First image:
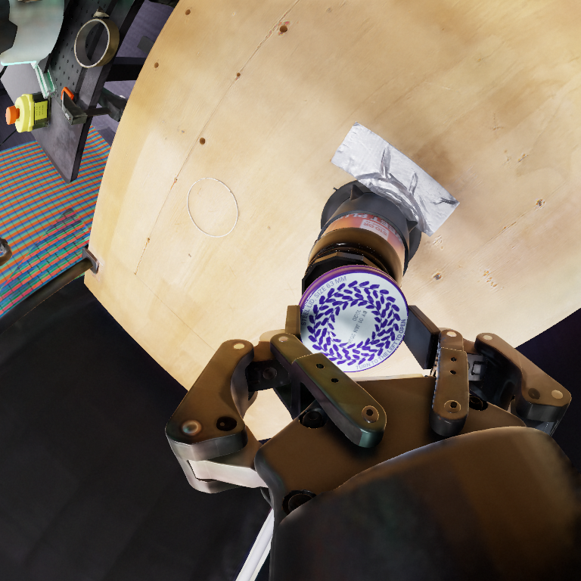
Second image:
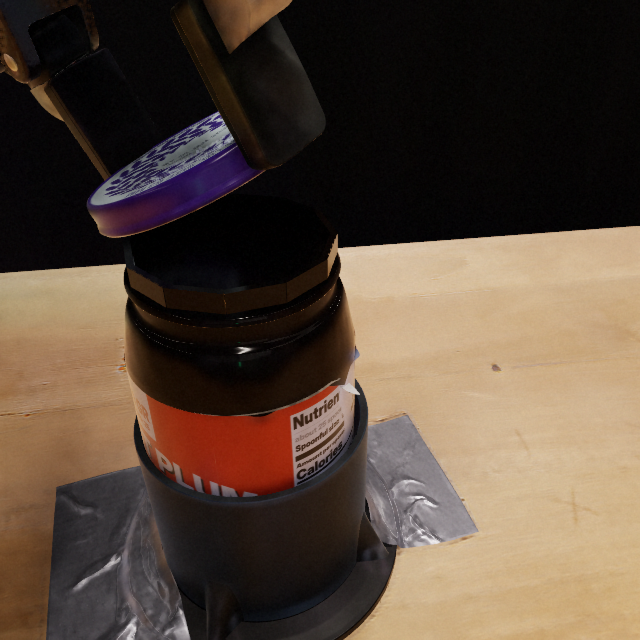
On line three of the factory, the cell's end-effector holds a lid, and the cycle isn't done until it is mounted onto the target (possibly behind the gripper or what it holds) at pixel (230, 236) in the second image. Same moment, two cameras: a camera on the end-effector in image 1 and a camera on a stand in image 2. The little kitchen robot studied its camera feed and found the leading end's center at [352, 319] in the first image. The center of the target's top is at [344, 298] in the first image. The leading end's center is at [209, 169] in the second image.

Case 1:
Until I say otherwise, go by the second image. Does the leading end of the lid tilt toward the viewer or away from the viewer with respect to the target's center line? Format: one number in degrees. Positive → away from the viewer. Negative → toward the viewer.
-8

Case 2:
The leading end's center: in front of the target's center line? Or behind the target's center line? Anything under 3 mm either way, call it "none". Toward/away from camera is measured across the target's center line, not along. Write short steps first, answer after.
The second image: leading end at [209, 169], target at [230, 236]
The first image: leading end at [352, 319], target at [344, 298]
Let g be the gap along the axis, d the offset away from the second image's camera, and s the offset to the right in the second image
s ≈ -3.9 mm
In the second image it looks 18.5 mm out along the axis: 0.89 g + 0.45 d + 0.01 s = 18.5
In the first image it looks 9.2 mm across the axis (right is positive): 0.9 d - 0.43 s = 9.2
Solving: g = 16.6 mm, d = 8.4 mm
Answer: behind

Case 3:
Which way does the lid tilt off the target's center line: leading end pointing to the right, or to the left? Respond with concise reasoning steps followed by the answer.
Leading end at [209, 169]
10 mm back along its center line: [190, 136]
If it were straight, that would be at [204, 133]
The difference has a component of 15.0 px to the left
At about 3.83 px/mm, that's 15.0 / 3.83 = 3.9 mm
Its back end leans asin(3.9 / 10) = 23° that way, so its leading end points to the right
Answer: right

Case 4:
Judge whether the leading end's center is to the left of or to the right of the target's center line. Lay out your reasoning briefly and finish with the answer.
Leading end at [209, 169], target at [230, 236]
Gap along the axis ≈ 16.5 mm
Pushed straight on, it lands at [215, 224]
Its miss has a component of 13.9 px to the left
Scale that way ≈ 3.55 px/mm
Offset = 13.9 / 3.55 = 3.9 mm
Answer: left
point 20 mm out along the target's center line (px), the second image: [223, 167]
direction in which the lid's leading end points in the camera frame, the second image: [0.42, 0.77, 0.48]
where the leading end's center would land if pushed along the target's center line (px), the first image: [357, 304]

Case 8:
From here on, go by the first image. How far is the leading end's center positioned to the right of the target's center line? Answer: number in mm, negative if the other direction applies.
9.2

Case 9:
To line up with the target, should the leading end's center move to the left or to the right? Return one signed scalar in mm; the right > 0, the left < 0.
-9.2
